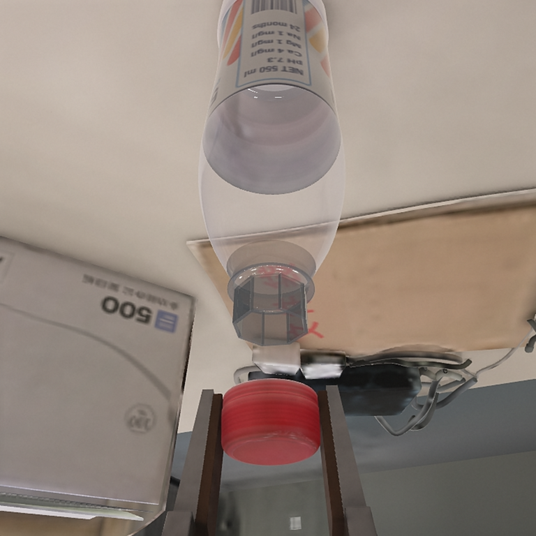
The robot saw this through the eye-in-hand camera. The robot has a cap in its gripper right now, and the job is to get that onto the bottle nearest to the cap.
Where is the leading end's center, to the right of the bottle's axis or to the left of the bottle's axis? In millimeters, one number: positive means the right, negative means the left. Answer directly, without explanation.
0
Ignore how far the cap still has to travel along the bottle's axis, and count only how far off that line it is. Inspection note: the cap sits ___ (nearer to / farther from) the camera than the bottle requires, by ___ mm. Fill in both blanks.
Farther from, 10 mm
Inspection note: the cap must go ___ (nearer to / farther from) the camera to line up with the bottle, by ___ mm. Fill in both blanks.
Nearer to, 10 mm
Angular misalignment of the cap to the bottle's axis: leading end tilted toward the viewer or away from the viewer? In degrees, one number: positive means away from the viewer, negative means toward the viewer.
0
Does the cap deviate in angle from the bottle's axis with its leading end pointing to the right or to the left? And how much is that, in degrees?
1 degree left
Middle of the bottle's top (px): [270, 327]
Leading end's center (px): [270, 398]
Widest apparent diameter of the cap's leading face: 94 px
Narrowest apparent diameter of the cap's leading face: 38 px
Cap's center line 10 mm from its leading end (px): [270, 427]
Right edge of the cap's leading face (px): [317, 397]
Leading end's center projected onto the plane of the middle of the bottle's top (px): [270, 342]
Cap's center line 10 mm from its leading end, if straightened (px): [270, 427]
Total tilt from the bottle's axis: 1 degree
